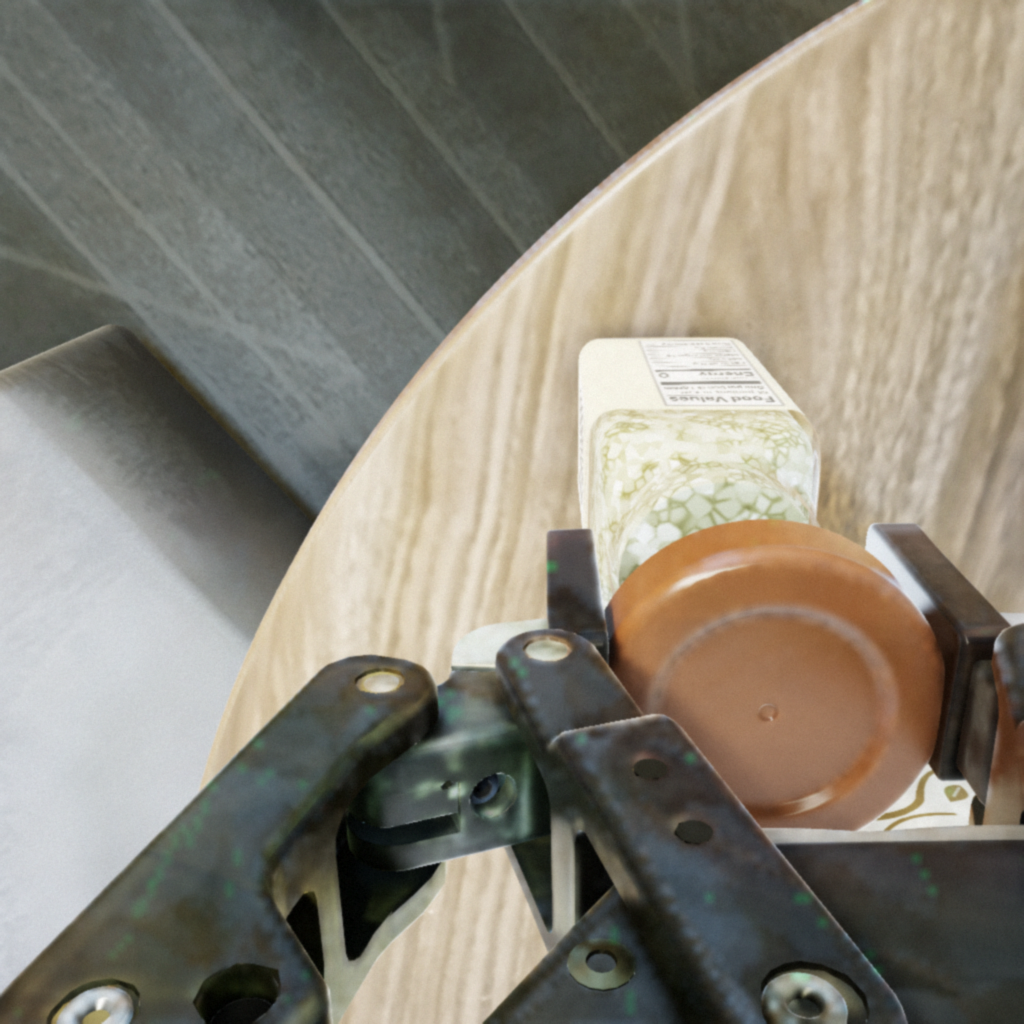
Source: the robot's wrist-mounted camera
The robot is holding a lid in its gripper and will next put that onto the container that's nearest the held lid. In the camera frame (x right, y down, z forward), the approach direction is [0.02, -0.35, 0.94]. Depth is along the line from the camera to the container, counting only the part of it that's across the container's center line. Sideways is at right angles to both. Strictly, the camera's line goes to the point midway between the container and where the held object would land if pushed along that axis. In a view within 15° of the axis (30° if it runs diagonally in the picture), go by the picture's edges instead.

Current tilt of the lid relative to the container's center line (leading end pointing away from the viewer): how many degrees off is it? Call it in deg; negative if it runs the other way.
1

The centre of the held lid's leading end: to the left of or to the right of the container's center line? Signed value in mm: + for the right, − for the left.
-0.3

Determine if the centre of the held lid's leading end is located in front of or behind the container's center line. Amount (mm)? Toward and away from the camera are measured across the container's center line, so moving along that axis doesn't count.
2.2 mm in front
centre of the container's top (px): (720, 580)
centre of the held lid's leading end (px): (753, 671)
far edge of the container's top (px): (755, 672)
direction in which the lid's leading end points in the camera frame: [0.03, -0.34, 0.94]
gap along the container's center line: 34.7 mm
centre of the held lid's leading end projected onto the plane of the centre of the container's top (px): (714, 570)
